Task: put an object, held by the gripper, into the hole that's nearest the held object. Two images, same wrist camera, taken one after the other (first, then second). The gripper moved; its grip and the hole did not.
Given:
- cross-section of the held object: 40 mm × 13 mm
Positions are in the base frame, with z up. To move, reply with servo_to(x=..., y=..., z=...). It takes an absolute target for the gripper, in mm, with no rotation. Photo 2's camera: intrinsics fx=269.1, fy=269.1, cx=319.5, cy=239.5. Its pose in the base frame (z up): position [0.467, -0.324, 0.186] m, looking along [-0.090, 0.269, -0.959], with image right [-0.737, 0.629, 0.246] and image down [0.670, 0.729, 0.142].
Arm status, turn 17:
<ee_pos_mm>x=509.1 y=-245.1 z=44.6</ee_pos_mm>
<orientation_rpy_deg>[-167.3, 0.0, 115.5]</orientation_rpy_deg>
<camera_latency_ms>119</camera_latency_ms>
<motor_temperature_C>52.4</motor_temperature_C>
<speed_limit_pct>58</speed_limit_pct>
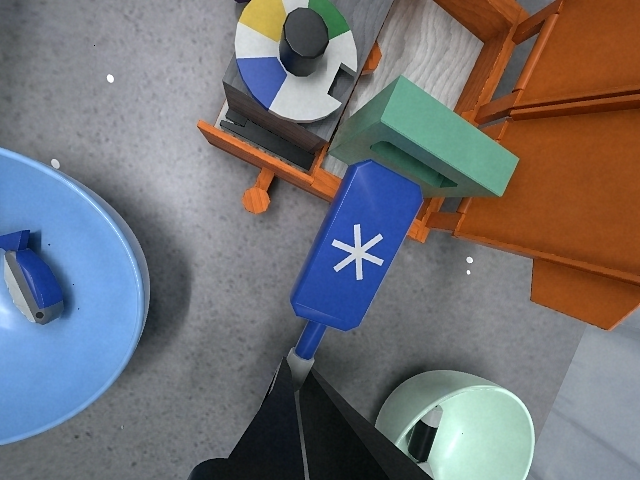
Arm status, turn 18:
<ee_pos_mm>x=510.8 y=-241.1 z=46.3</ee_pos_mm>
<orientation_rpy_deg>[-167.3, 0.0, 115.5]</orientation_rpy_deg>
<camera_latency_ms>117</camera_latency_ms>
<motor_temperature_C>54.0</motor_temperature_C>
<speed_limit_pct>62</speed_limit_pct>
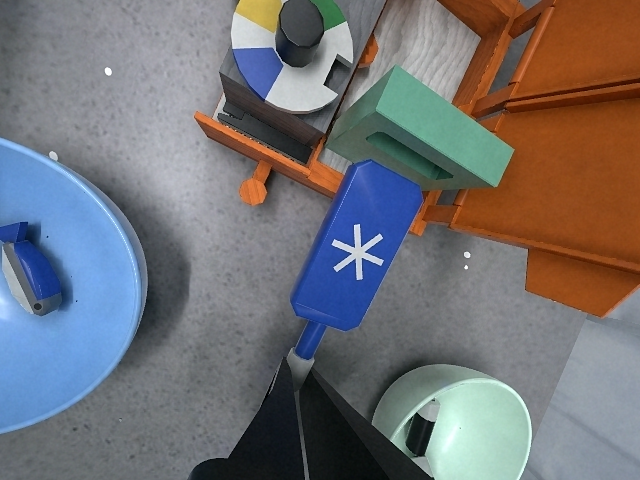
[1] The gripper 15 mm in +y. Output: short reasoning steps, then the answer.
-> Now at x=510.8 y=-241.1 z=46.3
Move by x=0.0 y=15.0 z=0.0
x: 510.8 + 0.0 = 510.8
y: -241.1 + 15.0 = -226.1
z: 46.3 + 0.0 = 46.3
Answer: servo_to(x=510.8, y=-226.1, z=46.3)
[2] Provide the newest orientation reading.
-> [-167.3, 0.0, 115.5]
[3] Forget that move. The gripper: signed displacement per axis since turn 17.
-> x=1.7 y=4.0 z=1.7
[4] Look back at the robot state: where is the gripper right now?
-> x=510.8 y=-241.1 z=46.3
